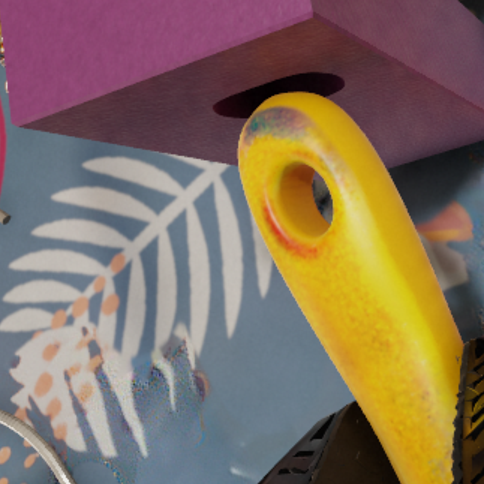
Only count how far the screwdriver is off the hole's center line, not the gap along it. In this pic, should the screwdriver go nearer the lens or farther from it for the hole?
Farther
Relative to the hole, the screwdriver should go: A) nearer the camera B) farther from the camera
B
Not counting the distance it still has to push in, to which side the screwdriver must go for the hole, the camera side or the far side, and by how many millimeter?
To the far side, 10 mm.
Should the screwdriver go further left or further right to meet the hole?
right
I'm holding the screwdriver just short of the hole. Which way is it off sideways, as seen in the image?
Left.
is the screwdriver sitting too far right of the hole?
no
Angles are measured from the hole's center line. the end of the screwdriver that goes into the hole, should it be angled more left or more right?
right
